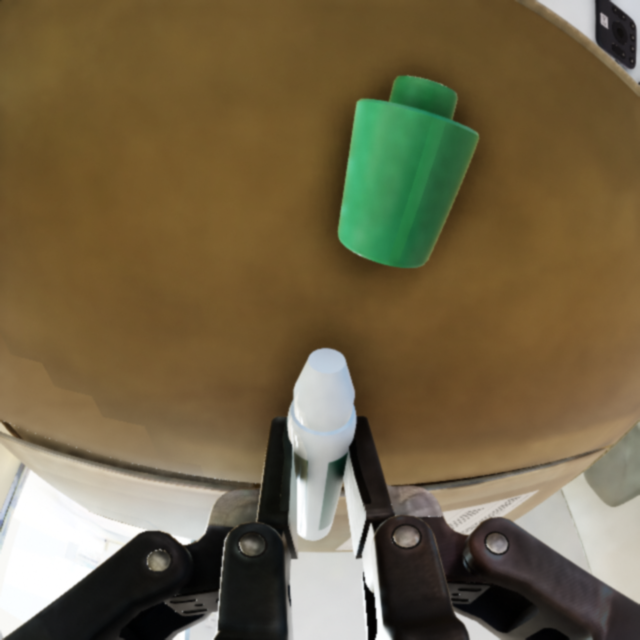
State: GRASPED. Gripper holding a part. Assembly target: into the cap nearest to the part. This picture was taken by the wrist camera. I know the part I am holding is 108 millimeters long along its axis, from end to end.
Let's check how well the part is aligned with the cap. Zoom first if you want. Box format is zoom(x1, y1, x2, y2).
zoom(150, 130, 500, 480)
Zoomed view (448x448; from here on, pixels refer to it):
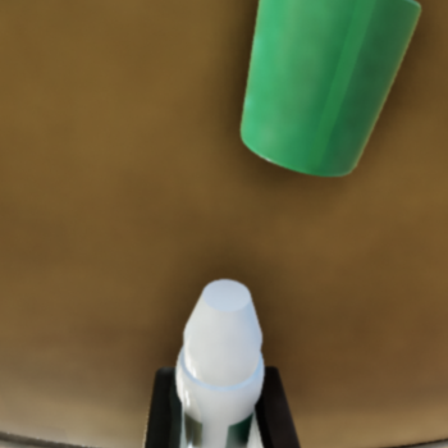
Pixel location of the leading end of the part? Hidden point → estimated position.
[226, 294]
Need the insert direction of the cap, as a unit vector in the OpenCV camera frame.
[0.18, -0.79, -0.59]
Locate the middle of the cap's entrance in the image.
[298, 147]
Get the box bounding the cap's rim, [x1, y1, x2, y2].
[245, 126, 349, 174]
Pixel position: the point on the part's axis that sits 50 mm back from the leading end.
[214, 437]
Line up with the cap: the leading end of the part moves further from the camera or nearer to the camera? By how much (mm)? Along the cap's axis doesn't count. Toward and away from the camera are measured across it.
further, 2 mm
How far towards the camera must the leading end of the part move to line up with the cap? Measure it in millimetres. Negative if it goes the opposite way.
-2
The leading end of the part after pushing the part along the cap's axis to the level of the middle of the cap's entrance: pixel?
[266, 145]
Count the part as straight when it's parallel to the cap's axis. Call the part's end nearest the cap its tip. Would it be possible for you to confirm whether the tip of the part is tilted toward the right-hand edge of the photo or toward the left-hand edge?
It is tilted toward the left-hand edge.
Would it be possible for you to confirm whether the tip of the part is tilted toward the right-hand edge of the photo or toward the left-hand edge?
It is tilted toward the left-hand edge.
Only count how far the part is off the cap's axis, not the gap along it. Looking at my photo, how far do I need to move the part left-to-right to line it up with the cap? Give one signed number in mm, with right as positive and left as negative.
+4 mm
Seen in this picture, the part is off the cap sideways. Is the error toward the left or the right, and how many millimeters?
Toward the left, 4 mm
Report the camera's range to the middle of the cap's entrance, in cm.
5.5 cm
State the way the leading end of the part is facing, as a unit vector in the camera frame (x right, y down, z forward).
[0.05, -0.82, -0.57]
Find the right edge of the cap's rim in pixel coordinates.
[349, 163]
